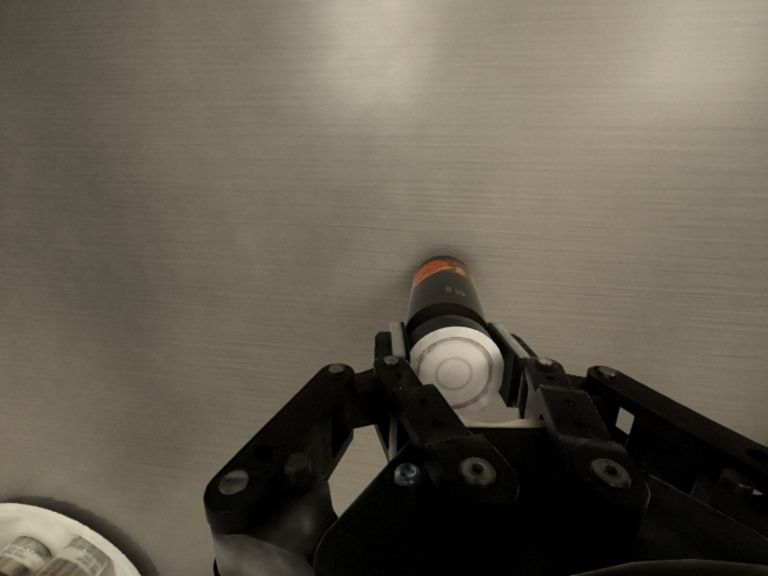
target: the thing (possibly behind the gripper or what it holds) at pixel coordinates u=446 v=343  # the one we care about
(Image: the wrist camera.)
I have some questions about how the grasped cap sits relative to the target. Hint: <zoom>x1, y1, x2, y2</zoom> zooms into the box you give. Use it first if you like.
<zoom>340, 260, 530, 450</zoom>
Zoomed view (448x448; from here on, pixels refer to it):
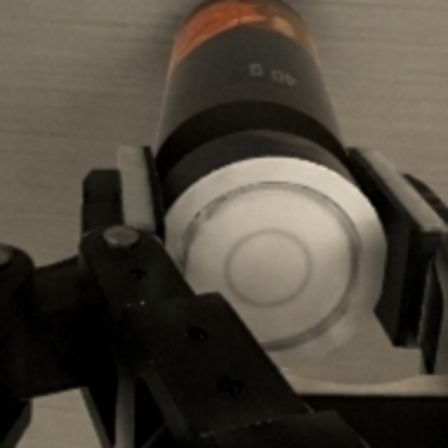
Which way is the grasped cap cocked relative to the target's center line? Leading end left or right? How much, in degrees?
Left, 9 degrees
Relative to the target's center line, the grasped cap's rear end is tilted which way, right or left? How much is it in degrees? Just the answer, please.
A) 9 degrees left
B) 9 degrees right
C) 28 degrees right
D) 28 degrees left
B
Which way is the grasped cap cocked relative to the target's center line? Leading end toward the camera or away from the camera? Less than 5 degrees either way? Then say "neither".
neither
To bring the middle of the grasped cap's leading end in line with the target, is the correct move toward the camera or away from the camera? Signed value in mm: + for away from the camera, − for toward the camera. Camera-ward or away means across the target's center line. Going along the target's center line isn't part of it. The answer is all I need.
-2.3
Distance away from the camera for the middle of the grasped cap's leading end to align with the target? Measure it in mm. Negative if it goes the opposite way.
-2.3
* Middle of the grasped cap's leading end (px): (255,233)
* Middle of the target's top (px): (250,196)
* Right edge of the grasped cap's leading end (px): (365,222)
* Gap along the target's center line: 9.8 mm
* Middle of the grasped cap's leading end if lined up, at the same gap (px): (251,222)
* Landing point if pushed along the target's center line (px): (253,207)
